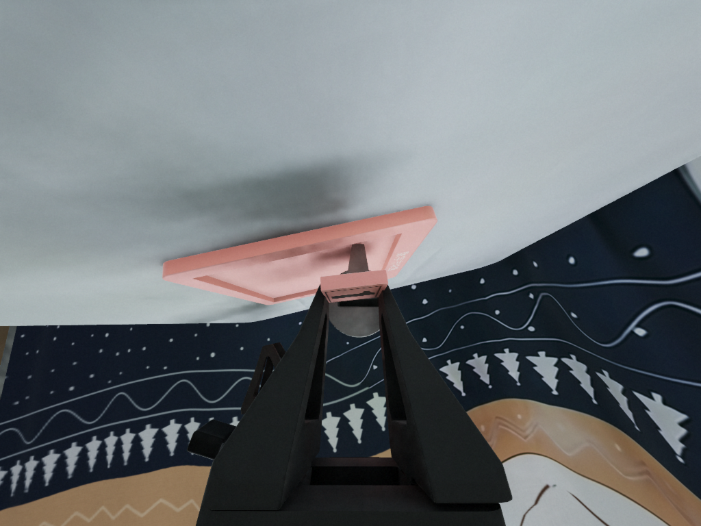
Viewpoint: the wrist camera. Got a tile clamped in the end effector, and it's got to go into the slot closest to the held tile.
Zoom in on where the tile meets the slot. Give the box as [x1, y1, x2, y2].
[300, 230, 400, 330]
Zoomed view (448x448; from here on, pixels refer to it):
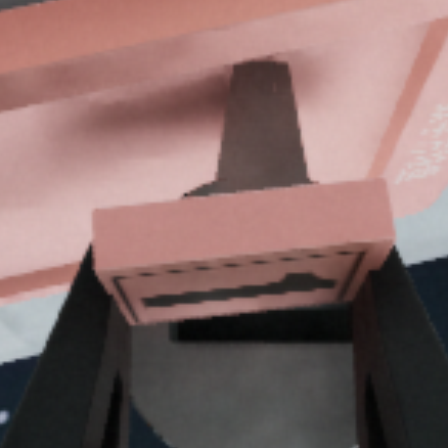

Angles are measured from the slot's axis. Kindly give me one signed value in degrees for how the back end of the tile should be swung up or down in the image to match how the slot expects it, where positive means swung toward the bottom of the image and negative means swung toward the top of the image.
+4°

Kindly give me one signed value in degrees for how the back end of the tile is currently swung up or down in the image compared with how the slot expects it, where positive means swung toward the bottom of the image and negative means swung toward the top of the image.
-4°

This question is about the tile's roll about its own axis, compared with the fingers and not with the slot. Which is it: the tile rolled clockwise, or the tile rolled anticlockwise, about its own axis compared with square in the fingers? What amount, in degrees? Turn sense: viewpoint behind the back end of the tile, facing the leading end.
anticlockwise, 6 degrees

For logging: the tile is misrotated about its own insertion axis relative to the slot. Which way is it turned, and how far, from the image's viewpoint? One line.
counterclockwise 6 degrees

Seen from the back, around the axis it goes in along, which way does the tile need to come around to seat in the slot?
Clockwise

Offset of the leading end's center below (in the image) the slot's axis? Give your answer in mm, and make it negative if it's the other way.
0
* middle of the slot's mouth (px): x=263, y=318
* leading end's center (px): x=242, y=287
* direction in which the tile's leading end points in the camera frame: [0.01, 0.35, 0.94]

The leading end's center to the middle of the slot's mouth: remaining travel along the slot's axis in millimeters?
Unclear when looking along the axis: roughly 32 to 49 mm. A look from the side would help.
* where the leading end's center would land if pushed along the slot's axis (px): x=245, y=320
